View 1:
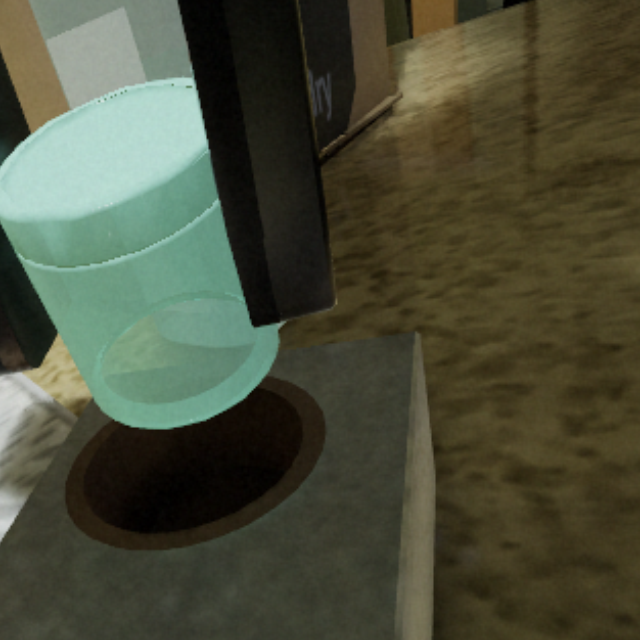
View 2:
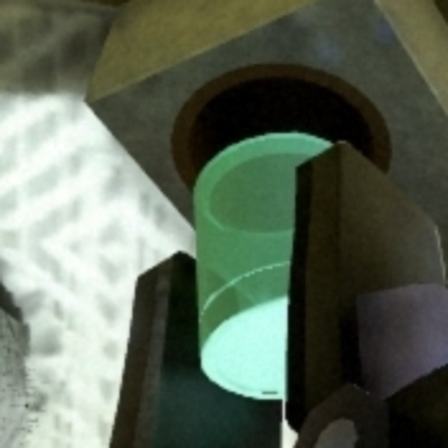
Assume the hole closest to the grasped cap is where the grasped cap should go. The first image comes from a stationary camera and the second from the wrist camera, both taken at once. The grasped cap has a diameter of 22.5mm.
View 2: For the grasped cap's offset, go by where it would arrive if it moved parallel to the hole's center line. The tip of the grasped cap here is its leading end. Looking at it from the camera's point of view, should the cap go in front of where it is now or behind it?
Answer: behind

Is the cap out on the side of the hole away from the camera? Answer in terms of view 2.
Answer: No

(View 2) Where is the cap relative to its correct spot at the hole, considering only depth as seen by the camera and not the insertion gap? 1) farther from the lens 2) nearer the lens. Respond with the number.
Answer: 2

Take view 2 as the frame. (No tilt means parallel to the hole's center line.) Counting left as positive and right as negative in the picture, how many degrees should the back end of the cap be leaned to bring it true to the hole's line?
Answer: 11°

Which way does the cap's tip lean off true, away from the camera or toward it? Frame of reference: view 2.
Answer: Toward

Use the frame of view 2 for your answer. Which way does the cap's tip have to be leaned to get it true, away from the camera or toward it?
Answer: Away
